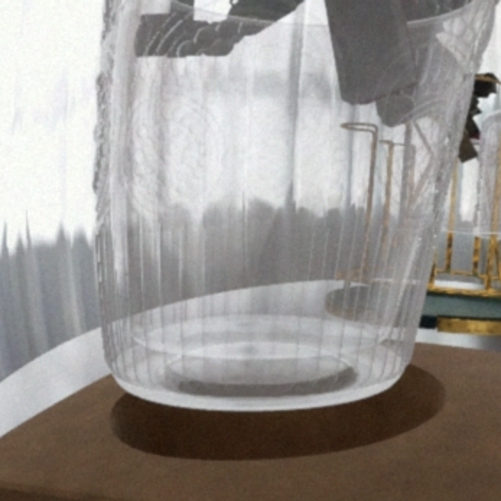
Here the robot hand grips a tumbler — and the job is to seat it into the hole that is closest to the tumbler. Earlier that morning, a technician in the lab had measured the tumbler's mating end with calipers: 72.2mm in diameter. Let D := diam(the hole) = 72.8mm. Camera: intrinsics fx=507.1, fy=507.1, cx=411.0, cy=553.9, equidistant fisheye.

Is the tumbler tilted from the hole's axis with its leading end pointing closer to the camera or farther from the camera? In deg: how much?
Closer, 0.5°

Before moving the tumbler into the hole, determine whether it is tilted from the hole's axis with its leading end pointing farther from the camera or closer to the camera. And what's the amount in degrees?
Closer, 0.5°

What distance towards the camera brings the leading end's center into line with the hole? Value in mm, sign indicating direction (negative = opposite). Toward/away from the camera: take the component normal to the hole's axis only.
8

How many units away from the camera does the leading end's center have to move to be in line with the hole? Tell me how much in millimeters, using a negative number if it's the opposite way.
-8

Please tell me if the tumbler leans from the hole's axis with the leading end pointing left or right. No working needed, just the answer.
Left

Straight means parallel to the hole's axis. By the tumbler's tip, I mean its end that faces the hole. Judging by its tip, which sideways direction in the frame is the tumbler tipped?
Left

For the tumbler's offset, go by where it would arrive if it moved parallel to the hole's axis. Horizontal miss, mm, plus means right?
-4 mm

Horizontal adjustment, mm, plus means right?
4 mm
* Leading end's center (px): x=257, y=368
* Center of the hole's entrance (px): x=276, y=386
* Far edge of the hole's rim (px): x=272, y=347
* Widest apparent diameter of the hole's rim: 338 px
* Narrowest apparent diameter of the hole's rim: 110 px
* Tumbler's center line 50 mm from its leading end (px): x=275, y=148
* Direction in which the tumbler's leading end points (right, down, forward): [-0.14, 0.81, 0.57]
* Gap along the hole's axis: 2 mm
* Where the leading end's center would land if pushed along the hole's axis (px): x=257, y=377
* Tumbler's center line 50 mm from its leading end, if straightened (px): x=255, y=148
